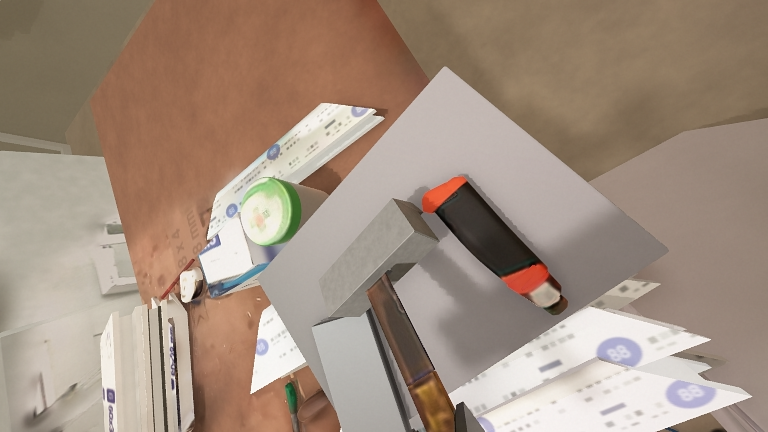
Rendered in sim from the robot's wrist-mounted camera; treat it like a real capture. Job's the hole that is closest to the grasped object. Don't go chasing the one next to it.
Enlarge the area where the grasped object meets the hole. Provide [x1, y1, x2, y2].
[260, 170, 480, 390]
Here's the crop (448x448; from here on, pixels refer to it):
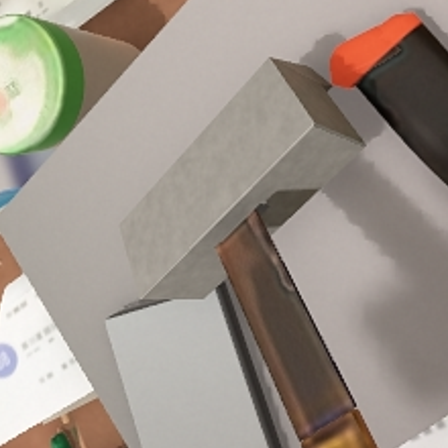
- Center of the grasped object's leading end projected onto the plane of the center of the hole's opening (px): [228, 212]
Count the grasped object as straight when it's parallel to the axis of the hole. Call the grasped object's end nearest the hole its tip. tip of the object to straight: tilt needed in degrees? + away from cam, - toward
+6°
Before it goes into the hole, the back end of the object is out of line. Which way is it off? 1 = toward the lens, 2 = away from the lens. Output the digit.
2
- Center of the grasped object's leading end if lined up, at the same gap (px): [249, 243]
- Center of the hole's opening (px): [241, 227]
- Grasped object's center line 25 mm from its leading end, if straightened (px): [265, 294]
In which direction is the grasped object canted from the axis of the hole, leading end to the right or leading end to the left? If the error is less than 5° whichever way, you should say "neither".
neither
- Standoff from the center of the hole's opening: 6.9 mm
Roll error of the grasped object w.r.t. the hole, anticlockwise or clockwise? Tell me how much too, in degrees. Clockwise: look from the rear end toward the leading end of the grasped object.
Anticlockwise, 5°
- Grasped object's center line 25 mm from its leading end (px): [267, 296]
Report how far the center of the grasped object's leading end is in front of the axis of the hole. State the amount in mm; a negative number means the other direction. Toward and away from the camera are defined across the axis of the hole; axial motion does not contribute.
14.3
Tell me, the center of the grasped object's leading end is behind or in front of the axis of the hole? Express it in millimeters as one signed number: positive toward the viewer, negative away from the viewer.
14.3
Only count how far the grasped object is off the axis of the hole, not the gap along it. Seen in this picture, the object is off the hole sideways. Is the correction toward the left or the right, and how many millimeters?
Toward the right, 2.3 mm
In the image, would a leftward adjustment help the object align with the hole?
No
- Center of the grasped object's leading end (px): [235, 228]
